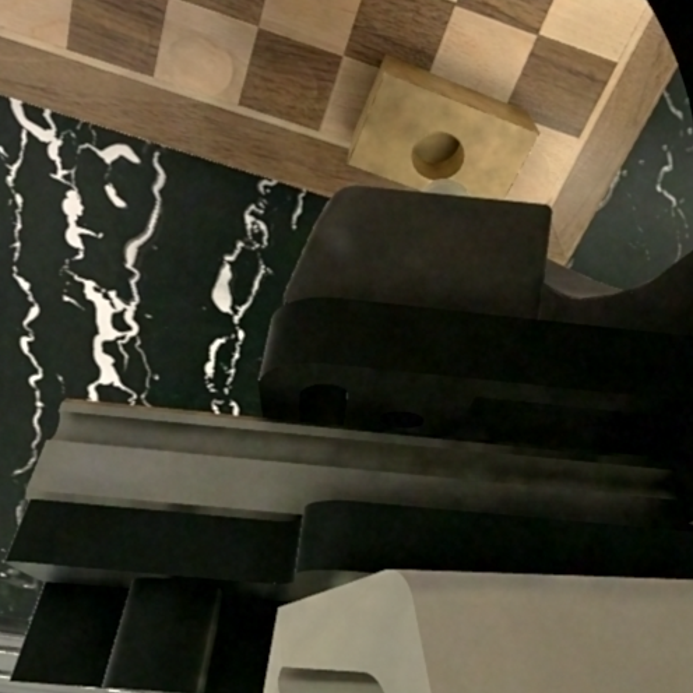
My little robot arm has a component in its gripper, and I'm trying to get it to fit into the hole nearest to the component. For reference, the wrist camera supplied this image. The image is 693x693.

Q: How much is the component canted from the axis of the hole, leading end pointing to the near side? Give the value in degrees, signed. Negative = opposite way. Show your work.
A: If it were straight, the component would be seen about 28° from end-on
It's seen about 22° from end-on
Its back end leans 28 - 22 = 6° to the near side, so its leading end points to the far side
Final answer: -6
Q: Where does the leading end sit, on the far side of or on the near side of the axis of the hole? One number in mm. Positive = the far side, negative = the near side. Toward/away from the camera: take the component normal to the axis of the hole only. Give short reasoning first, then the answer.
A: Leading end at (444, 204), hole at (437, 156)
Gap along the axis ≈ 30.7 mm
Pushed straight in, it lands at (437, 161)
Its miss has a component of 4.9 px to the far side
Scale that way ≈ 2.74 px/mm
Offset = 4.9 / 2.74 = 1.8 mm
Final answer: 1.8
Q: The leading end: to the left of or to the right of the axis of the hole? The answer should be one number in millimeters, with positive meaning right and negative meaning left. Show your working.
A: Leading end at (444, 204), hole at (437, 156)
Gap along the axis ≈ 30.7 mm
Pushed straight in, it lands at (437, 161)
Its miss has a component of 1.1 px left
Scale that way ≈ 3.01 px/mm
Offset = 1.1 / 3.01 = 0.4 mm
Final answer: -0.4
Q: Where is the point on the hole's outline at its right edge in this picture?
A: (464, 152)
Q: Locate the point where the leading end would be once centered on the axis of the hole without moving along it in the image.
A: (444, 198)
